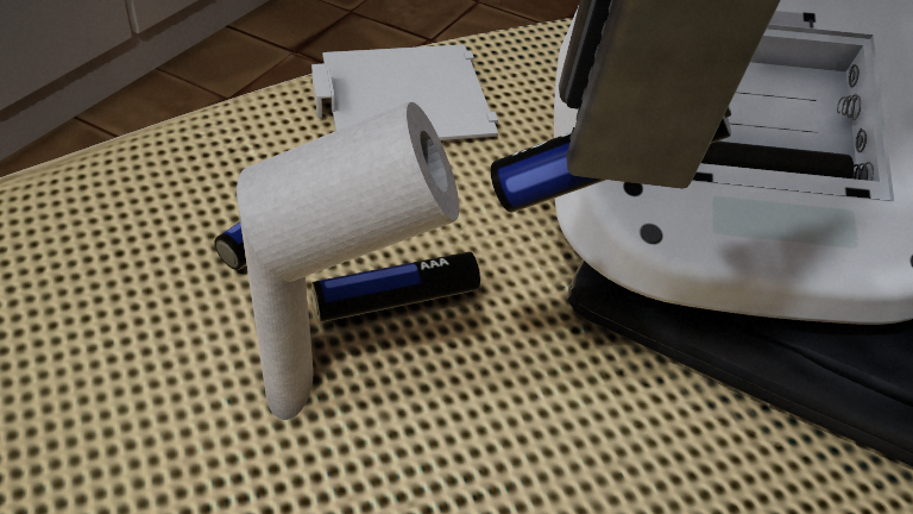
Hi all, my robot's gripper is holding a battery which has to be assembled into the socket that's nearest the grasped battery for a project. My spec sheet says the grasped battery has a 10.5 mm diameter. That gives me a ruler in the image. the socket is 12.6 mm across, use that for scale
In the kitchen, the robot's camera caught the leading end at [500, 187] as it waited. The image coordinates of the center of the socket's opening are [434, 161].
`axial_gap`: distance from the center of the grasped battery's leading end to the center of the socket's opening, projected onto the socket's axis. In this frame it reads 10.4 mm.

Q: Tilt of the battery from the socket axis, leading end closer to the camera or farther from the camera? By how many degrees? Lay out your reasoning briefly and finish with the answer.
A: Leading end at [500, 187]
10 mm back along its center line: [548, 170]
If it were straight, that would be at [549, 169]
The difference has a component of 1.0 px closer to the camera
At about 0.67 px/mm, that's 1.0 / 0.67 = 1.5 mm
Its back end leans asin(1.5 / 10) = 9° that way, so its leading end points farther from the camera
Answer: 9° farther
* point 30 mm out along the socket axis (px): [580, 104]
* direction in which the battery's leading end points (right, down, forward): [-0.87, 0.29, 0.40]
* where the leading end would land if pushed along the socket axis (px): [451, 206]
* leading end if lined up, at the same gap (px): [483, 142]
